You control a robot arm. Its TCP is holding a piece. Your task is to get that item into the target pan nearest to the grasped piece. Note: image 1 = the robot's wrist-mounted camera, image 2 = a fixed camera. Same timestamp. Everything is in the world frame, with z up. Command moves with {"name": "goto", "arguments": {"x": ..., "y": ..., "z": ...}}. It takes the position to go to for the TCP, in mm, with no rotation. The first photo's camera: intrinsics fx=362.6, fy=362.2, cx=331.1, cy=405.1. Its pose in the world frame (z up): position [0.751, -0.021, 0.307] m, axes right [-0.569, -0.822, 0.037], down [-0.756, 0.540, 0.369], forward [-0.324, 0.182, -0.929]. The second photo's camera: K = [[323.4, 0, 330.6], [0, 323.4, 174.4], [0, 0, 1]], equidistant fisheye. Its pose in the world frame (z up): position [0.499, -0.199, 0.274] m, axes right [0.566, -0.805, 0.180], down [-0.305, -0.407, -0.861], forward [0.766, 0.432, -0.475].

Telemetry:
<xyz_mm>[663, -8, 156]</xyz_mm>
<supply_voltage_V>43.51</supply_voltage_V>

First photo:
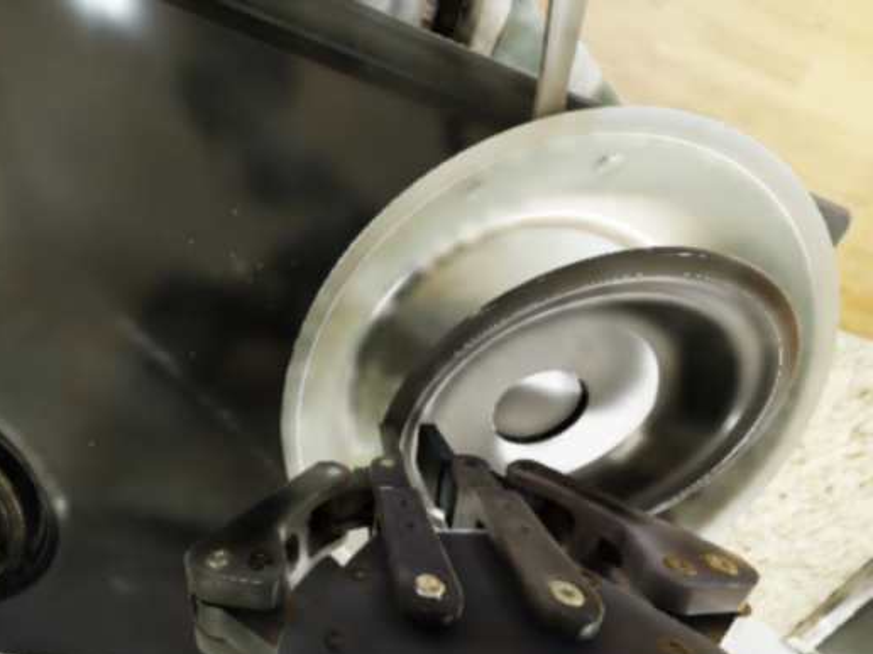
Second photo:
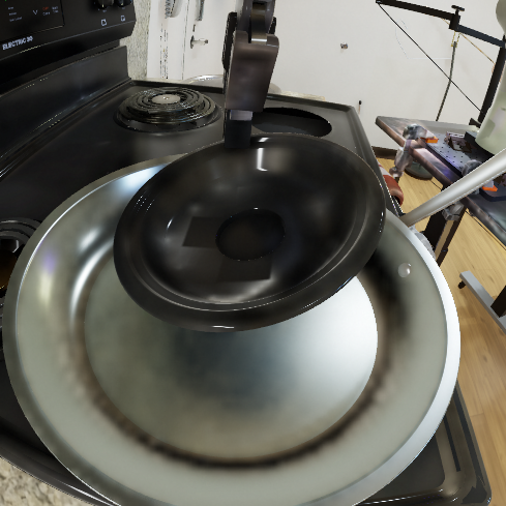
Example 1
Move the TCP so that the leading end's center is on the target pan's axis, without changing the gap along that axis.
{"name": "goto", "arguments": {"x": 640, "y": -14, "z": 156}}
